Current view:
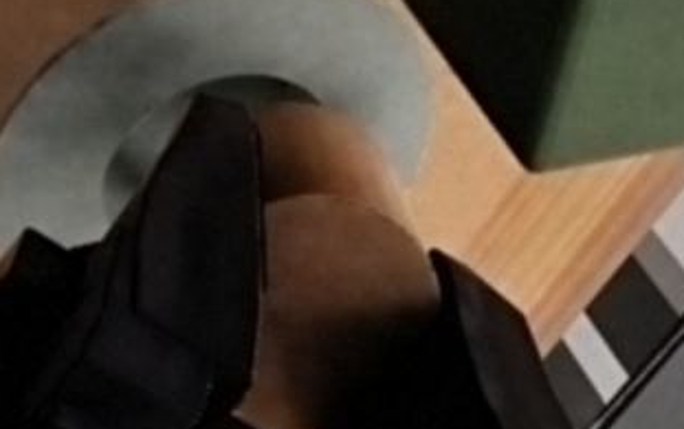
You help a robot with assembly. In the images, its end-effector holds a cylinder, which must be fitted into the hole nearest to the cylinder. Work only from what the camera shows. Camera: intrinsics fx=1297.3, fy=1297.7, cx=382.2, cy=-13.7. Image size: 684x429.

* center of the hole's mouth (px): (221, 171)
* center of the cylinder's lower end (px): (287, 208)
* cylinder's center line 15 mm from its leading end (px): (295, 263)
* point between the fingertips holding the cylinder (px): (312, 251)
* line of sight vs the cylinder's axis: 25°
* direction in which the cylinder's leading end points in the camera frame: [-0.14, -0.25, 0.96]
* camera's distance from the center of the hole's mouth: 17.1 cm
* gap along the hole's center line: 10 mm
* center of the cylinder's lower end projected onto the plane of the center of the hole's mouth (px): (261, 158)
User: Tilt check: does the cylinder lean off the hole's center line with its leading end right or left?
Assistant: right
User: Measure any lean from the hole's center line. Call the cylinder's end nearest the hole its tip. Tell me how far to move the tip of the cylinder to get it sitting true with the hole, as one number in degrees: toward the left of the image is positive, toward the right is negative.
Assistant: 8°
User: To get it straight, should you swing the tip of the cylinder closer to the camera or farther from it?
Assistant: closer
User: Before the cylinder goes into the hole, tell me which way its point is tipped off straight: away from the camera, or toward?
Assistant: Away
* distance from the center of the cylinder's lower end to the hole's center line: 5 mm
